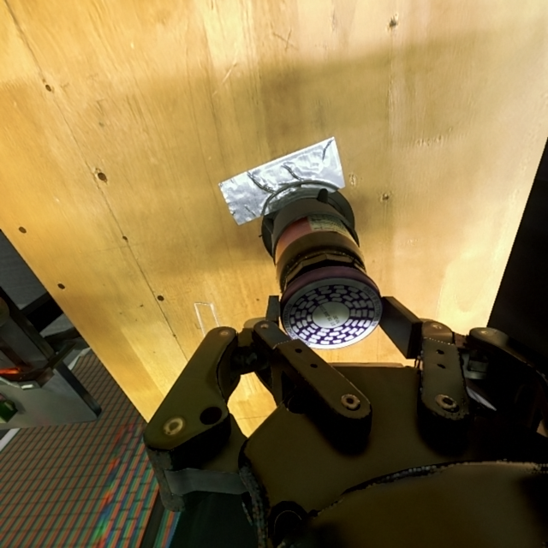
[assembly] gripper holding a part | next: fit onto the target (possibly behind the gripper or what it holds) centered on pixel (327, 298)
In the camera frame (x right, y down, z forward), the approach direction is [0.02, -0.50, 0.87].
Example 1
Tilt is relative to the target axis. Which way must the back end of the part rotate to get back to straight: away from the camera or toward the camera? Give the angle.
Toward the camera, 5°
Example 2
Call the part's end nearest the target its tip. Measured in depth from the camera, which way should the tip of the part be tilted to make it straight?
Away from the camera
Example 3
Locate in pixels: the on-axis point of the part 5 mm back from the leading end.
(330, 312)
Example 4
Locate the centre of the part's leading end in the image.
(328, 307)
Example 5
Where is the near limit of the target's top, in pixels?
(316, 260)
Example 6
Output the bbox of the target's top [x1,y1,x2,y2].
[283, 259, 372, 331]
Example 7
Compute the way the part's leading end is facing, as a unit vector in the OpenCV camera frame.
[0.01, -0.57, 0.82]
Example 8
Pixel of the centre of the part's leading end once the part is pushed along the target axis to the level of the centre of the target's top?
(327, 302)
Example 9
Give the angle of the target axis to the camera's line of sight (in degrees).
37
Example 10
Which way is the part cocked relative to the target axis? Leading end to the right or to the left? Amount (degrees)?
1° right
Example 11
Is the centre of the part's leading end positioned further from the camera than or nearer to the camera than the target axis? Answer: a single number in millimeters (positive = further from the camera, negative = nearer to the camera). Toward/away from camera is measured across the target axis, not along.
3.3
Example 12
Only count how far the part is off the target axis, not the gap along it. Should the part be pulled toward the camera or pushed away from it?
pulled
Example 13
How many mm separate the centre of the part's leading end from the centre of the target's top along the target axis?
5.8 mm
